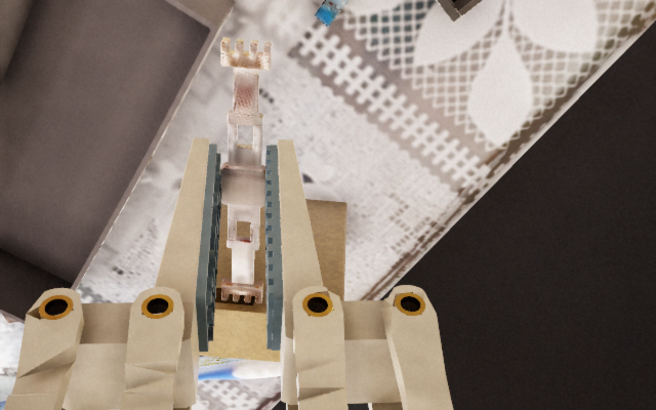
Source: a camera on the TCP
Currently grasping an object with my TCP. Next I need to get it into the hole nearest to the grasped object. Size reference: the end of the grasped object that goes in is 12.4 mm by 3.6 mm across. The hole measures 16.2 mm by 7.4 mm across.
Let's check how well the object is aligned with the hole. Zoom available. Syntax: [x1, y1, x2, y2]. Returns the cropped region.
[130, 170, 320, 360]
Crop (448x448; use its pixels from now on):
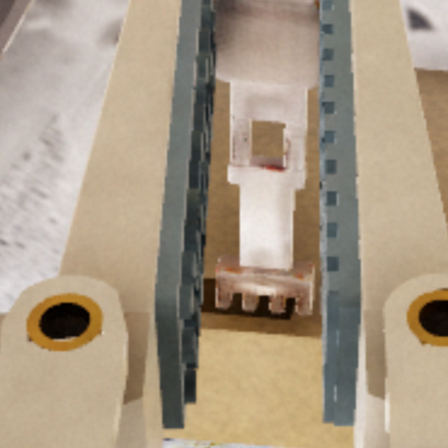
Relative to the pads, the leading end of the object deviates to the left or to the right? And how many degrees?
left, 0.8°
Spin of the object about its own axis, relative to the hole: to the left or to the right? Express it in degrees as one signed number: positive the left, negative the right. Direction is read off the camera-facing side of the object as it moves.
-0.2
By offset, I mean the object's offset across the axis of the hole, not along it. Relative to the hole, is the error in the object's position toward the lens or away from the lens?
Toward the lens
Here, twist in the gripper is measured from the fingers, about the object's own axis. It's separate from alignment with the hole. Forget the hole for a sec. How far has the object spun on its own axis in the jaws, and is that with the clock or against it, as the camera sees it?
7.5 degrees with the clock
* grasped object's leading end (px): (264, 304)
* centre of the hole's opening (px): (234, 297)
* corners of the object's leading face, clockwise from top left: (220, 292), (313, 300), (309, 317), (215, 308)
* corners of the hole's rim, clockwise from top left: (179, 275), (298, 285), (290, 320), (168, 309)
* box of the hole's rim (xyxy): [168, 275, 298, 320]
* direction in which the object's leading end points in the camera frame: [-0.08, 0.86, 0.51]
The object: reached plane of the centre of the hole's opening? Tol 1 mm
yes
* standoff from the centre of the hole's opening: 1 mm
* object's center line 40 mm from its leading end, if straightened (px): (267, 40)
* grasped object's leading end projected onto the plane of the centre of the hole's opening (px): (264, 308)
